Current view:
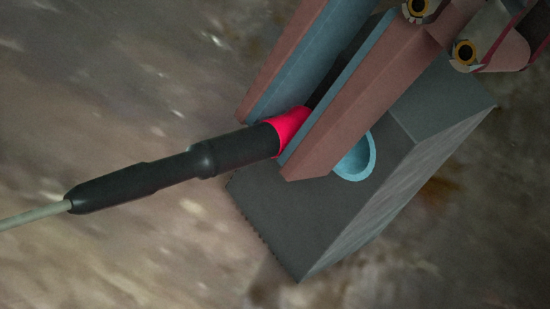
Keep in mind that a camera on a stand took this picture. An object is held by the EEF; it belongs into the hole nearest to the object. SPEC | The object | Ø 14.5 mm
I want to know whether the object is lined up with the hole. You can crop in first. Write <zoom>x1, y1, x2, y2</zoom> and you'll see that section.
<zoom>150, 0, 400, 250</zoom>
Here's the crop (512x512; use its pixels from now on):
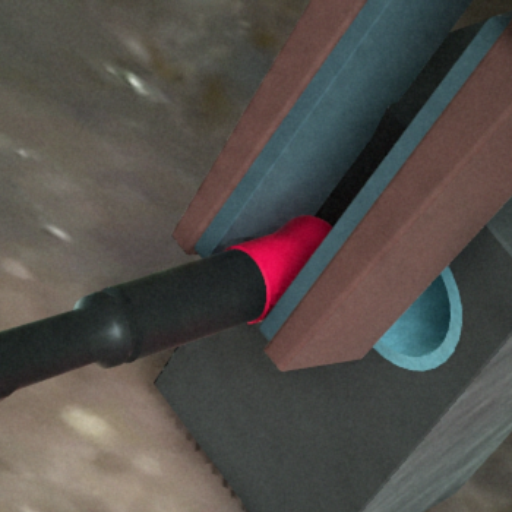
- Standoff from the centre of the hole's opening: 8.6 mm
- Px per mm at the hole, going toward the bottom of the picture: 6.6
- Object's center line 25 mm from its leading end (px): [193, 300]
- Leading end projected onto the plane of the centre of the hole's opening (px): [357, 243]

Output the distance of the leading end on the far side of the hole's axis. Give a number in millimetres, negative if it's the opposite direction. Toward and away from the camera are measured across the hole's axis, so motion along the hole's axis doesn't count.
4.0

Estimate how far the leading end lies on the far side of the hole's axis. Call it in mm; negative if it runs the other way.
4.0
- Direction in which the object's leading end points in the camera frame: [0.74, -0.25, 0.63]
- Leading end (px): [318, 260]
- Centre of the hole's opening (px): [401, 296]
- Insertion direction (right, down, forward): [0.71, -0.32, 0.63]

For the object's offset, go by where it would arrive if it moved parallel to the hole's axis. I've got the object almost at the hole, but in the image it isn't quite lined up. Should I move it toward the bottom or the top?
bottom

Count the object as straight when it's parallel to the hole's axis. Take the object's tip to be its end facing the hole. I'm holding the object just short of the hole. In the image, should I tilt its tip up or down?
Up

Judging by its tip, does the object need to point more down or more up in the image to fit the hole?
up
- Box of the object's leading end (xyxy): [285, 213, 353, 306]
